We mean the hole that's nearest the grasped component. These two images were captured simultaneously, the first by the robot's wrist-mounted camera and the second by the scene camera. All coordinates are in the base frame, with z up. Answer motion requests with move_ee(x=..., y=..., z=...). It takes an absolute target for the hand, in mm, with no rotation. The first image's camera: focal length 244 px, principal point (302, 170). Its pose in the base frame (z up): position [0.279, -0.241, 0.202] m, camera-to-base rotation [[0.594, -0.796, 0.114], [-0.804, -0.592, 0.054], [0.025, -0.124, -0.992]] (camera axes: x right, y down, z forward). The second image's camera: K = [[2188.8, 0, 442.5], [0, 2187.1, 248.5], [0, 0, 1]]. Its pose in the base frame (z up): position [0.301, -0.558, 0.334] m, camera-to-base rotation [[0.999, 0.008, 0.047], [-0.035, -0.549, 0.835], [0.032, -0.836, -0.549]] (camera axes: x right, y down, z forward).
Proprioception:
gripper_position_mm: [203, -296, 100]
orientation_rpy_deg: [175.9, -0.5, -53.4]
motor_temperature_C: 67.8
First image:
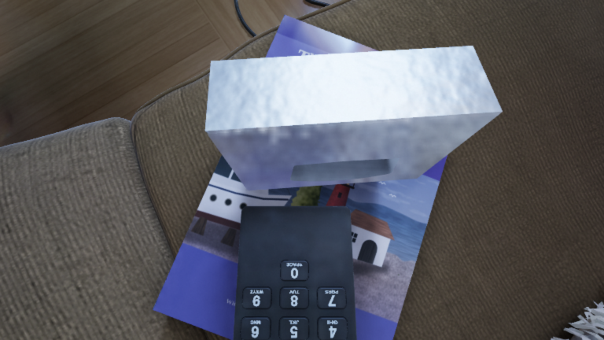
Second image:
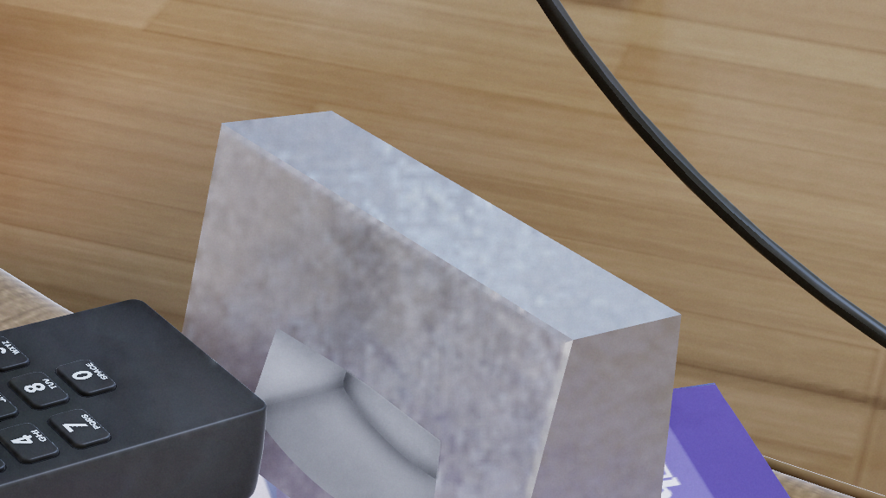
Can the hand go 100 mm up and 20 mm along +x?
move_ee(x=223, y=-296, z=200)
